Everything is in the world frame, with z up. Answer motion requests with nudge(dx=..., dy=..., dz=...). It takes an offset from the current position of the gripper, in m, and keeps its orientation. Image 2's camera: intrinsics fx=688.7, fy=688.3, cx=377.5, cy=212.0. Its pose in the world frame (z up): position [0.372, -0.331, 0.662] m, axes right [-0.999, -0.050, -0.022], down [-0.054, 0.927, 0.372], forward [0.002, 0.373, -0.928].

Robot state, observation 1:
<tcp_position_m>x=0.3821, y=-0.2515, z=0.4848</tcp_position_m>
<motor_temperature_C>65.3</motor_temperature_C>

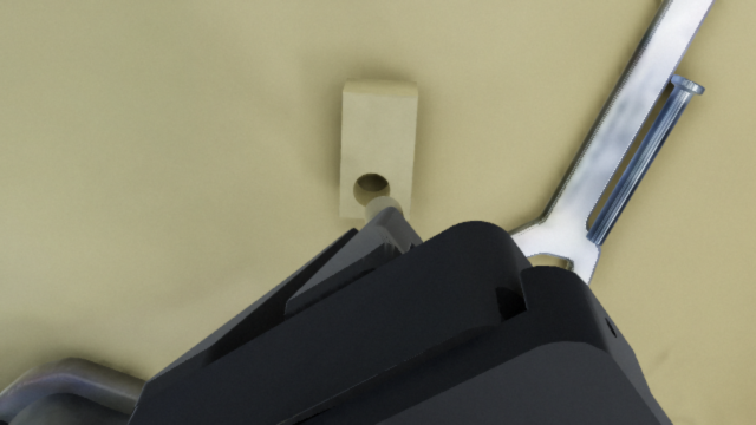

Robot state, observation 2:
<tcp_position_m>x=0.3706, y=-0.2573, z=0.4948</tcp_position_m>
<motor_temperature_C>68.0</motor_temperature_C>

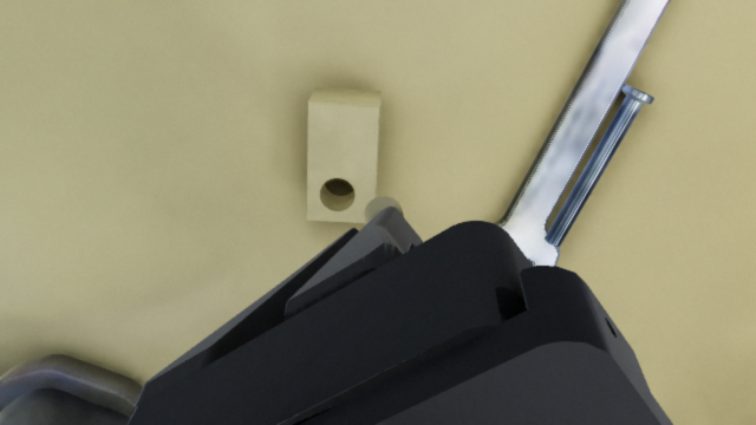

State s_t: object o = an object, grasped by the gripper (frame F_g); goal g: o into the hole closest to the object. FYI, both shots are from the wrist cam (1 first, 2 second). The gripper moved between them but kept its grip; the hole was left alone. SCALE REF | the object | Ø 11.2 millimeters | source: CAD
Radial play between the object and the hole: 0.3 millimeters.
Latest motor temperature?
68.0 C
